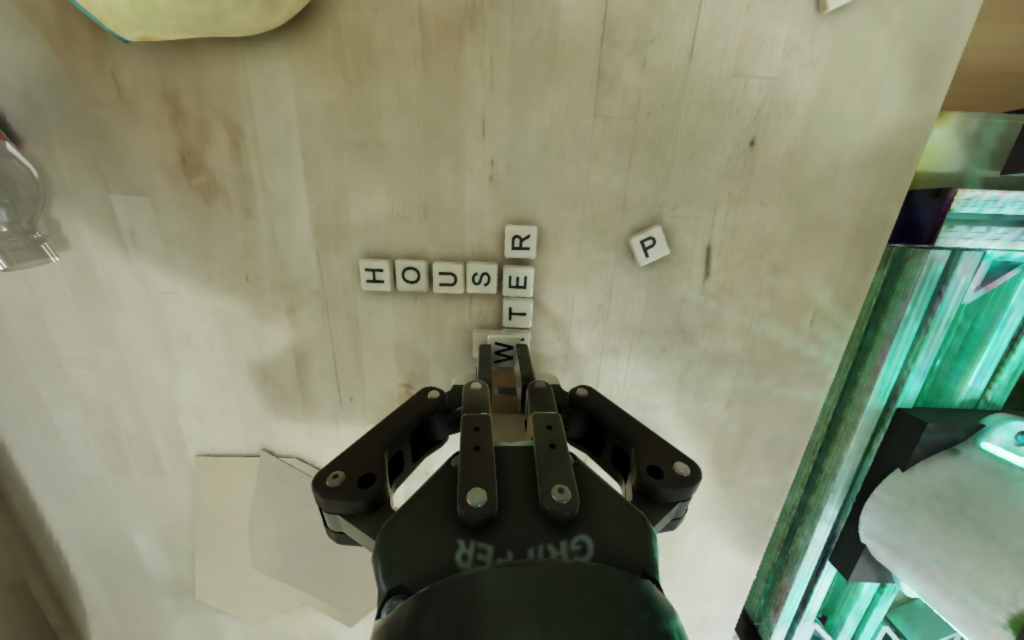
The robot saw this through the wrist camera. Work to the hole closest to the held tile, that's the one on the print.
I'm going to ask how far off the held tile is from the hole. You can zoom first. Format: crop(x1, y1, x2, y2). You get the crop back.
crop(430, 310, 560, 440)
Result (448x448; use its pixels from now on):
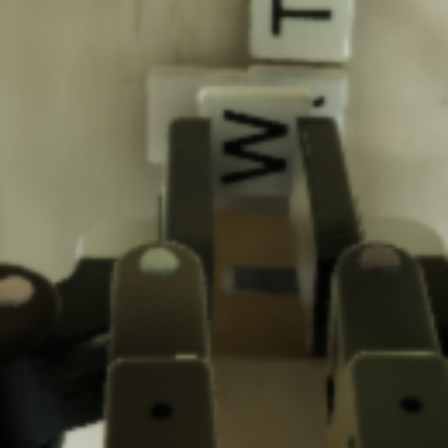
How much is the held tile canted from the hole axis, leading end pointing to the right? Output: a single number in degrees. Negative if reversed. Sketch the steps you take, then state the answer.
Leading end at [252, 191]
10 mm back along its center line: [254, 139]
If it were straight, that would be at [254, 139]
The difference has a component of 0.1 px to the left
At about 5.83 px/mm, that's 0.1 / 5.83 = 0.0 mm
Its back end leans asin(0.0 / 10) = 0° that way
Final answer: 0
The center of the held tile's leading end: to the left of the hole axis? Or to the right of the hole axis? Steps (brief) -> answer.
Leading end at [252, 191], hole at [294, 280]
Gap along the axis ≈ 17.0 mm
Pushed straight in, it lands at [249, 278]
Its miss has a component of 44.8 px to the left
Scale that way ≈ 5.58 px/mm
Offset = 44.8 / 5.58 = 8.0 mm
Final answer: Left
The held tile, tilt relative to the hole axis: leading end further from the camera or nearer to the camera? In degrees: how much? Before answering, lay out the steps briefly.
If it were straight, the held tile would be seen about 64° from end-on
It's seen about 62° from end-on
Its back end leans 64 - 62 = 2° nearer to the camera, so its leading end points further from the camera
Final answer: Further, 2°
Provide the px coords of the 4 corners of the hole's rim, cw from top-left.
[232, 266], [355, 272], [358, 295], [230, 289]
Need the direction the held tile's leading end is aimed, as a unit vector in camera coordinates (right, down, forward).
[-0.04, 0.94, 0.34]
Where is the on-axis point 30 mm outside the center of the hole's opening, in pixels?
[302, 125]
